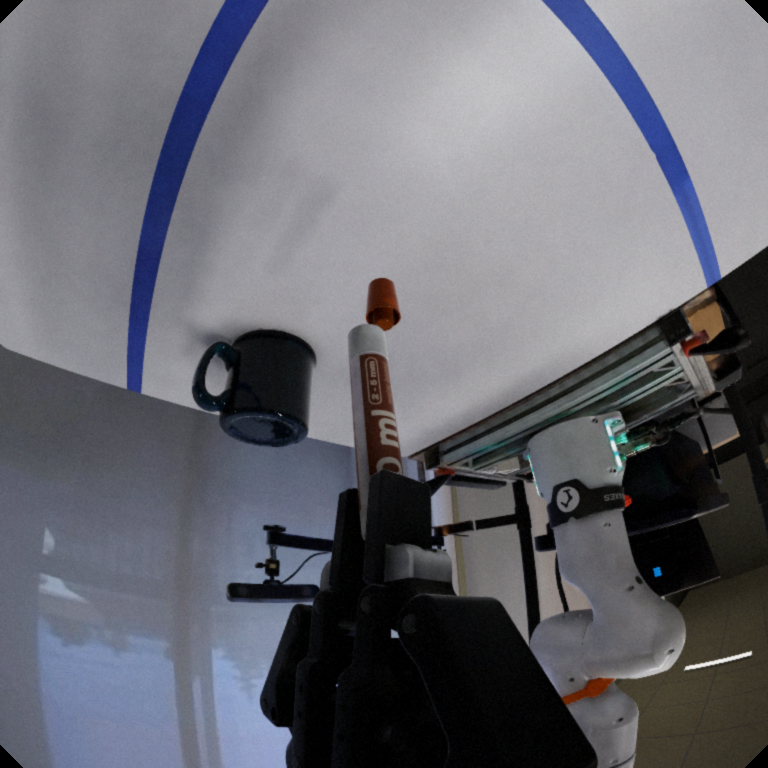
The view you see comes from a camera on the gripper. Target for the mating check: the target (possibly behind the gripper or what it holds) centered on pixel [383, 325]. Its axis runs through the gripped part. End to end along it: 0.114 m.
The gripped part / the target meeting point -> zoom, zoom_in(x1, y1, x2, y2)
zoom_in(290, 250, 450, 410)
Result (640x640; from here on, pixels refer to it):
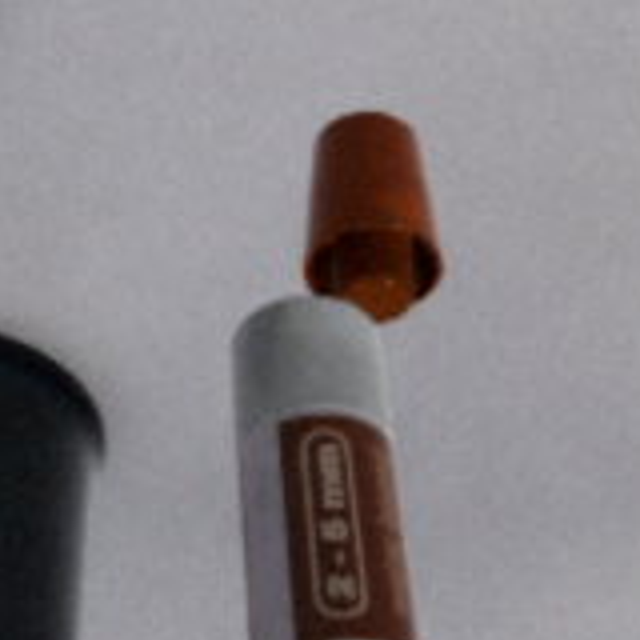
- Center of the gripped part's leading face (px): [304, 345]
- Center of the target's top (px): [375, 302]
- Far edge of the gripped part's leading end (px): [308, 393]
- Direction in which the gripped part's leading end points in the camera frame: [-0.10, -0.82, 0.56]

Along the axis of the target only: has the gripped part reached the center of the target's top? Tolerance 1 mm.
No
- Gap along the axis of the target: 13.0 mm
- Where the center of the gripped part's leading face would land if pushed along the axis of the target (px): [303, 263]

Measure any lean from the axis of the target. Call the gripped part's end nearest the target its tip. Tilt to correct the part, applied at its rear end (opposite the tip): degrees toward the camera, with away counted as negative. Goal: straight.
-3°

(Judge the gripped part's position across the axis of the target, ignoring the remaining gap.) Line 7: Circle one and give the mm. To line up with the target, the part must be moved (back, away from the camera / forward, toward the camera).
Back, away from the camera, 8.1 mm

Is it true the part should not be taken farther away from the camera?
No

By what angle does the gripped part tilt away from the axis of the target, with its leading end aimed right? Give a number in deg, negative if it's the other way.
-3
